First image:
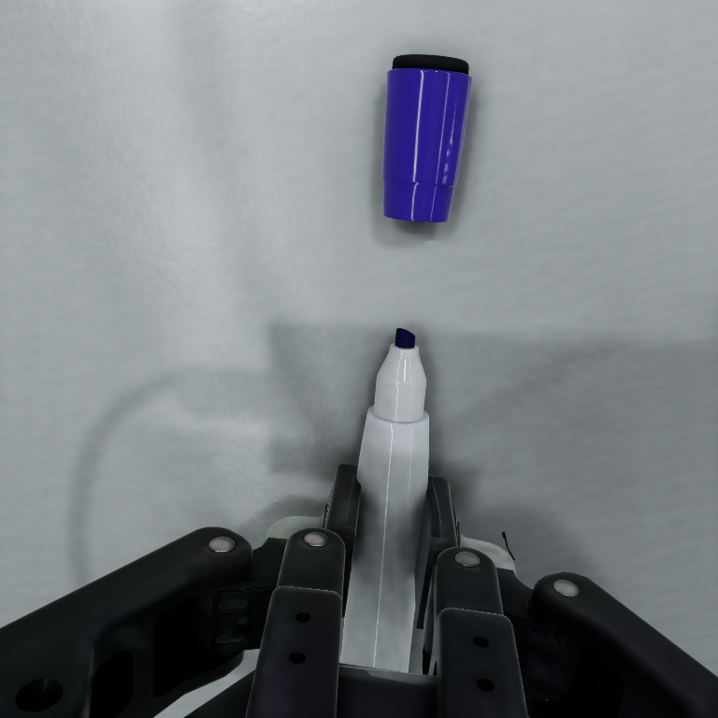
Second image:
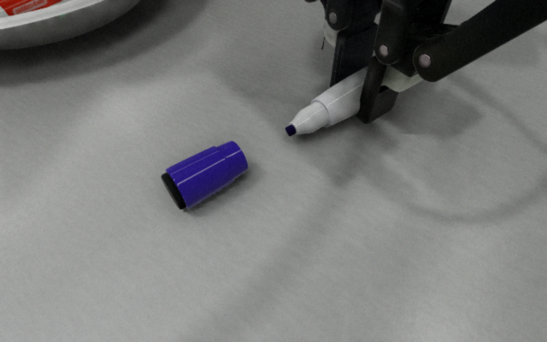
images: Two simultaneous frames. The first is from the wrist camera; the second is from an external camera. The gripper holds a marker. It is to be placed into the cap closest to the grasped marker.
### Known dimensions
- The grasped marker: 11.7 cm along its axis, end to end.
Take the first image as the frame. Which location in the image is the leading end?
(404, 327)
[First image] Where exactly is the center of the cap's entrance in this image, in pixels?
(415, 218)
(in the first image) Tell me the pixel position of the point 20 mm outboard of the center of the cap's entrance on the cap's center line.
(406, 306)
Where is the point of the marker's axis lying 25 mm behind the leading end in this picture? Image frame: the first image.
(394, 426)
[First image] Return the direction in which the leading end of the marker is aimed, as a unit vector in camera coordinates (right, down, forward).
[0.07, -0.96, -0.27]
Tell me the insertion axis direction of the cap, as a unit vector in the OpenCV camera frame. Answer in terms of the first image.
[0.08, -0.95, -0.29]
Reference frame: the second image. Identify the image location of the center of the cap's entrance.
(239, 155)
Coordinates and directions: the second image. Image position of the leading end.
(285, 133)
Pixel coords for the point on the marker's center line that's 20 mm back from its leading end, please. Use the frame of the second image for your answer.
(318, 114)
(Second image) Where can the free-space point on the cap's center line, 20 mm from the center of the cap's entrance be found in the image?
(276, 135)
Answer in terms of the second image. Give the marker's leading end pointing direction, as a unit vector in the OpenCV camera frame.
[-0.80, 0.49, -0.34]
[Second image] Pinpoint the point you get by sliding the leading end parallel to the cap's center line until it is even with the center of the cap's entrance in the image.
(239, 158)
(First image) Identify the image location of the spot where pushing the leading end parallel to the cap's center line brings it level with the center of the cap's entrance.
(415, 217)
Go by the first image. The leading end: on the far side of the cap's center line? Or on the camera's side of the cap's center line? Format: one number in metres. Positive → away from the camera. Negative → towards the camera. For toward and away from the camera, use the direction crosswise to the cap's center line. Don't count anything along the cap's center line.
0.0019
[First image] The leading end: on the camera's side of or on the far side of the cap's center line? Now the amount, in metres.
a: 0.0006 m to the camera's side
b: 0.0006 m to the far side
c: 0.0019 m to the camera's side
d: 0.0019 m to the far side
d
